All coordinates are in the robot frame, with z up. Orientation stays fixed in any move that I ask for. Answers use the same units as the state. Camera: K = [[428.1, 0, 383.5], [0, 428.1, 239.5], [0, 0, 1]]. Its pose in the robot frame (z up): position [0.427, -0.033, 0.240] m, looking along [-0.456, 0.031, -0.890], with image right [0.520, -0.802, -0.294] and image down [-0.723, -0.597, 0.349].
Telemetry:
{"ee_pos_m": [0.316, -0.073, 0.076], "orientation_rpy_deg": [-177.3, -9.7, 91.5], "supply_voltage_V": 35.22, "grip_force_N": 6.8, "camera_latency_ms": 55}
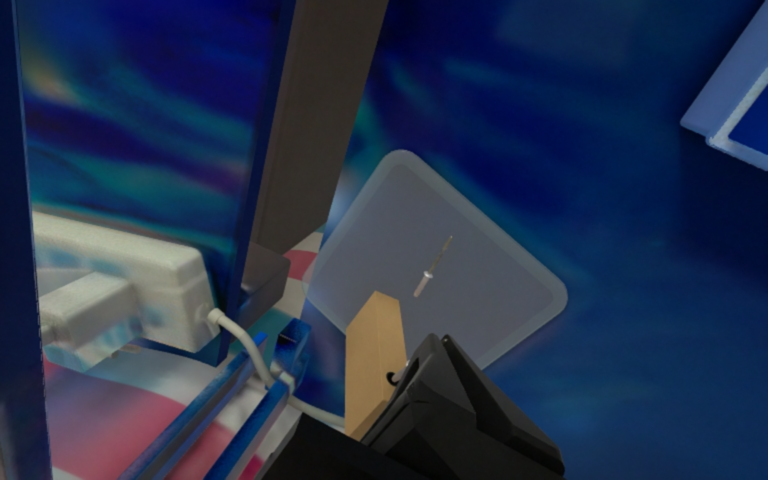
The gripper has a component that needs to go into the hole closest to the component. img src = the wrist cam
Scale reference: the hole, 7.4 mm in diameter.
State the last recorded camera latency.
55 ms
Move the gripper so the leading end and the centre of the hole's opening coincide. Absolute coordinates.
[0.314, -0.074, 0.073]
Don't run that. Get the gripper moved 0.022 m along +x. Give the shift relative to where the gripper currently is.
[0.022, 0.000, 0.000]
